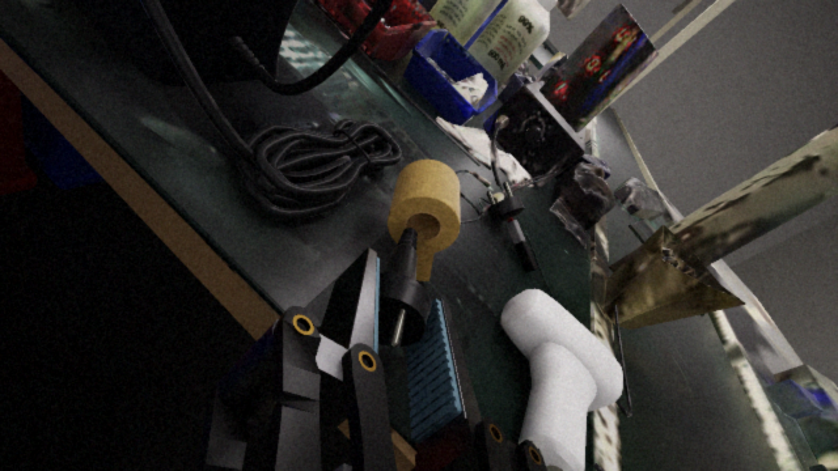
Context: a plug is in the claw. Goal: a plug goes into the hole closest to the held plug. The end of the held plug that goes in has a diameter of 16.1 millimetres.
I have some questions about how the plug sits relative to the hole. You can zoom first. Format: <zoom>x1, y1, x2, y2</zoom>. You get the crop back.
<zoom>330, 190, 470, 330</zoom>
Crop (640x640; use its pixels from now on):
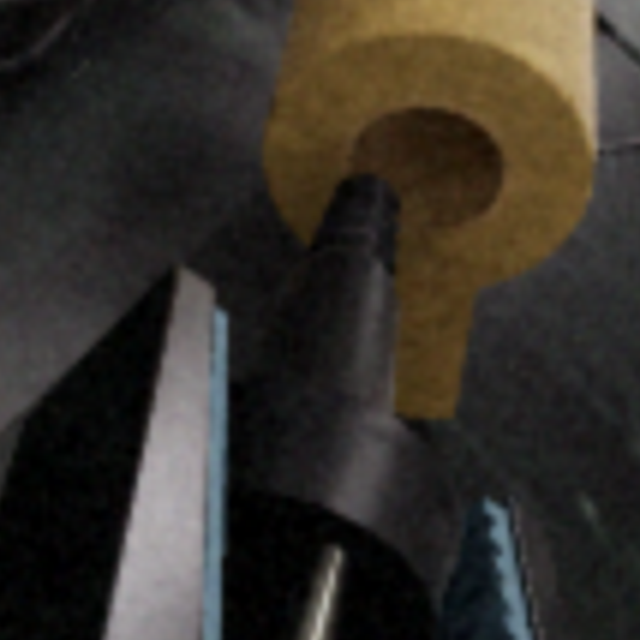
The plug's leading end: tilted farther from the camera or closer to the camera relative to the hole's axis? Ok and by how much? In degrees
Farther, 1.0 degrees
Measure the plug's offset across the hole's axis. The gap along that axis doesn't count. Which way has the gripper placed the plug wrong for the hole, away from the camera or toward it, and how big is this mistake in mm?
Away from the camera, 2 mm.
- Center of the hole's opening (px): (426, 170)
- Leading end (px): (369, 188)
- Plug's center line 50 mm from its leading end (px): (294, 491)
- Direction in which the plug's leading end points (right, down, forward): [0.13, -0.61, 0.78]
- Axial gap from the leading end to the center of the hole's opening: 2 mm
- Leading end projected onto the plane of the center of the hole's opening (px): (371, 178)
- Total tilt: 3.3 degrees
